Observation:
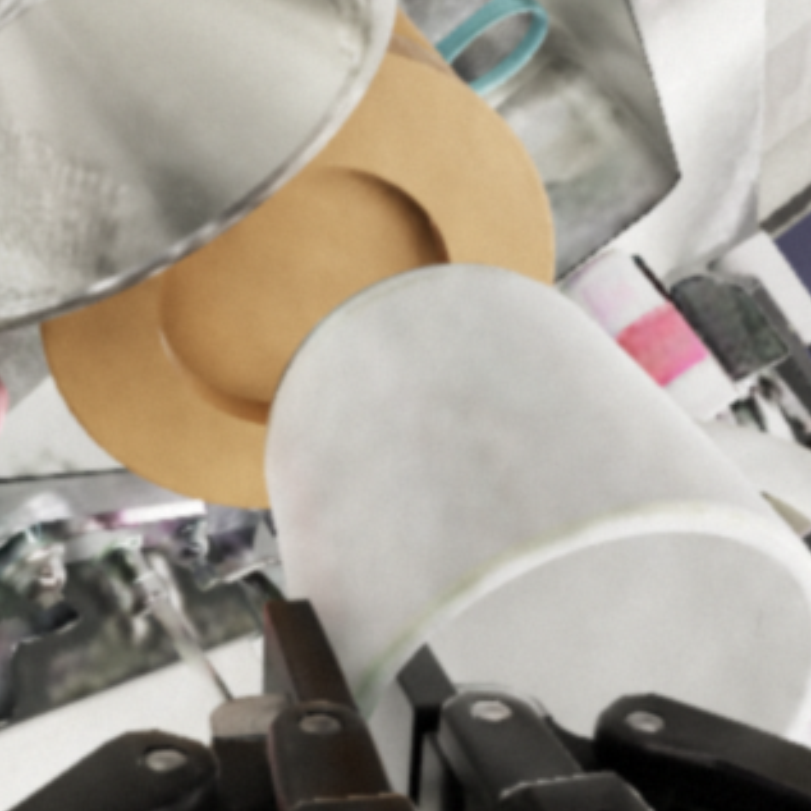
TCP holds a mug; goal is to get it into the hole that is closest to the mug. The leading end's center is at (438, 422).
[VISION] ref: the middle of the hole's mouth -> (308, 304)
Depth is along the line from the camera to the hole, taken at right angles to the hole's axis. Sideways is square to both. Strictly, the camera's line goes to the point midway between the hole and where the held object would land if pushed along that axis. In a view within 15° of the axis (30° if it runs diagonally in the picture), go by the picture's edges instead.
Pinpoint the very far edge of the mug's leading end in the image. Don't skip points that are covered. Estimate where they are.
(490, 542)

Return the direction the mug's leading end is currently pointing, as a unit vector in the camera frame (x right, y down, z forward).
[-0.04, -0.57, 0.82]

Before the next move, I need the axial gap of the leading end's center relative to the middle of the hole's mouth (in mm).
73 mm

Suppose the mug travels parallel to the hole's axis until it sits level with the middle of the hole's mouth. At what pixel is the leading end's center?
(349, 258)

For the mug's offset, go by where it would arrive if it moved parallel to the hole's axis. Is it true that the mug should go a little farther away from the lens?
Yes

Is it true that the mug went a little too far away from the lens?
No

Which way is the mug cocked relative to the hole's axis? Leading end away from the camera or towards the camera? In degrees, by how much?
Away, 6 degrees

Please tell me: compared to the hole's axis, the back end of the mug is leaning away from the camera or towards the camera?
Towards

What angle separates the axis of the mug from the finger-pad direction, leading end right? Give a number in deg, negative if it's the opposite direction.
0

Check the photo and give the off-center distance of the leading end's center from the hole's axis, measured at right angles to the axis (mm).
17 mm
